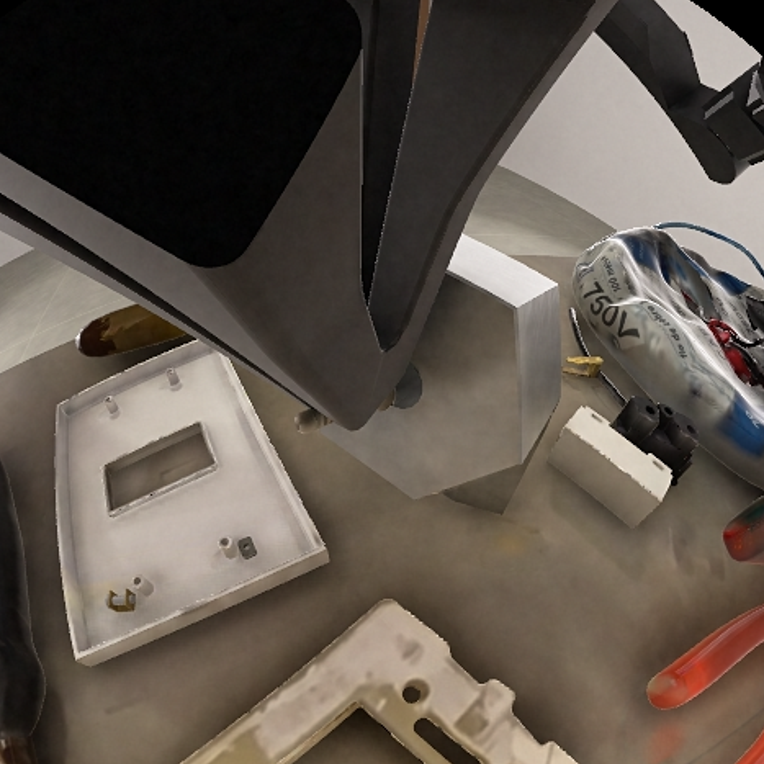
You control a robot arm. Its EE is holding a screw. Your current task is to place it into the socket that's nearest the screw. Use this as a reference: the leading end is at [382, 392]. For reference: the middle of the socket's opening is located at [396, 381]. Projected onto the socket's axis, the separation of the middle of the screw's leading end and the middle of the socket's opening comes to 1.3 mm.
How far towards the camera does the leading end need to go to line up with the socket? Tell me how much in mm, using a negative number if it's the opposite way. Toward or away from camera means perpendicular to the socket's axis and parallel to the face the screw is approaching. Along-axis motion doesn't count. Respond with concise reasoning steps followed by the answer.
Leading end at [382, 392], socket at [396, 381]
Gap along the axis ≈ 1.3 mm
Pushed straight in, it lands at [386, 389]
Its miss has a component of 12.3 px farther from the camera
Scale that way ≈ 4.26 px/mm
Offset = 12.3 / 4.26 = 2.9 mm
Final answer: 2.9
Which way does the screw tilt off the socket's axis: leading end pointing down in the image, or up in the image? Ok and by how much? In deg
6° down
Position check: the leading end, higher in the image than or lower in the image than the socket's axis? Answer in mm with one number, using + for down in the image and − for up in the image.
0.2
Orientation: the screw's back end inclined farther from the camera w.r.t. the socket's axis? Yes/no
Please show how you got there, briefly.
If it were straight, the screw would be seen about 40° from end-on
It's seen about 29° from end-on
Its back end leans 40 - 29 = 11° closer to the camera, so its leading end points farther from the camera
Final answer: no
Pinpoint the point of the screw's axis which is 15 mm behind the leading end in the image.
[337, 409]
